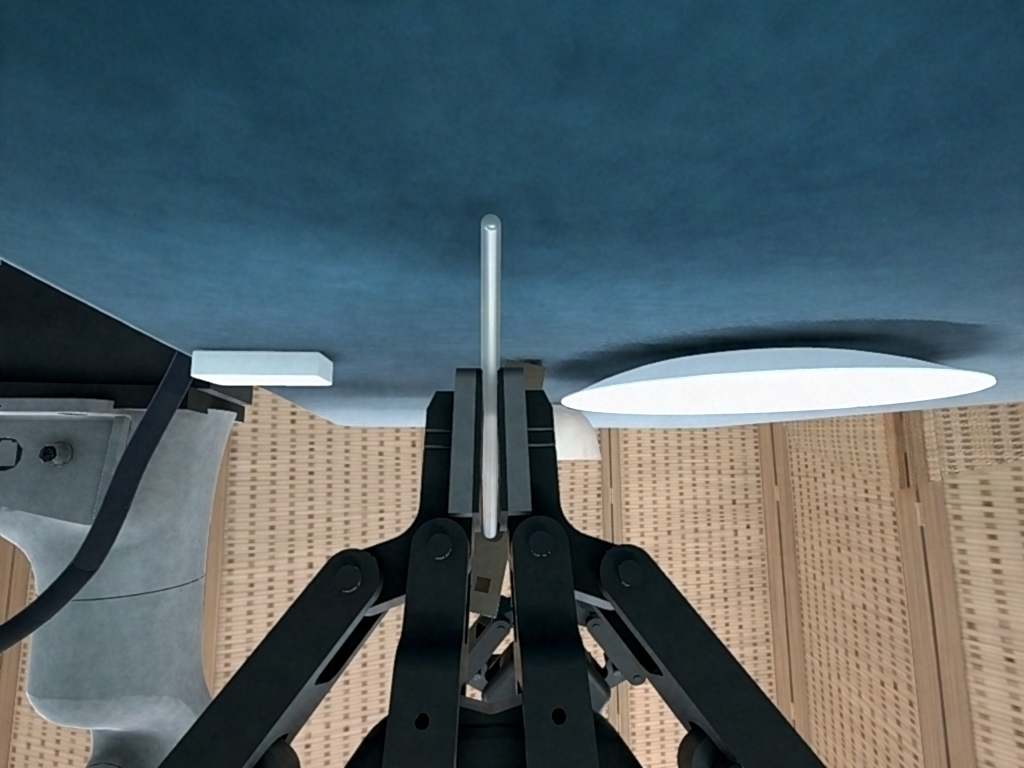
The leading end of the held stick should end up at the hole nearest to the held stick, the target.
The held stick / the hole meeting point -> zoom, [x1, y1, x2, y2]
[450, 480, 550, 580]
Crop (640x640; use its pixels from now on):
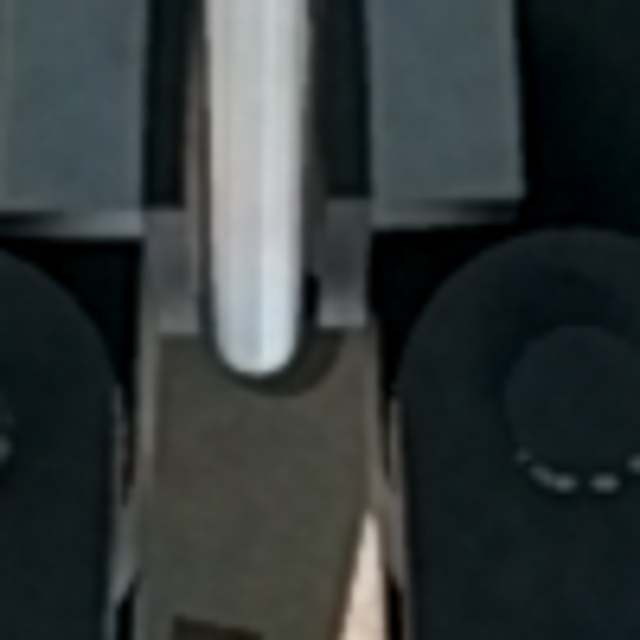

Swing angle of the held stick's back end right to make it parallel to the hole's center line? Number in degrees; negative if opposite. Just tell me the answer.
0

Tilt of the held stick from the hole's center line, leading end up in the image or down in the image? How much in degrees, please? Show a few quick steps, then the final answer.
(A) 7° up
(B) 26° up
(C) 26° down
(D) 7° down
Leading end at [256, 336]
50 mm back along its center line: [256, 76]
If it were straight, that would be at [248, 468]
The difference has a component of 380.7 px up in the image
At about 17.47 px/mm, that's 380.7 / 17.47 = 21.8 mm
Its back end leans asin(21.8 / 50) = 26° that way, so its leading end points down in the image
Answer: C

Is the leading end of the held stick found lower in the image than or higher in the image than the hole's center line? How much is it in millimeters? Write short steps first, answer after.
Leading end at [256, 336], hole at [279, 332]
Gap along the axis ≈ 13.2 mm
Pushed straight in, it lands at [257, 310]
Its miss has a component of 22.3 px up in the image
Scale that way ≈ 13.46 px/mm
Offset = 22.3 / 13.46 = 1.7 mm
Answer: Higher, 1.7 mm
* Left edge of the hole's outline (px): [214, 332]
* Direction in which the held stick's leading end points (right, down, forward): [-0.04, 0.55, 0.83]
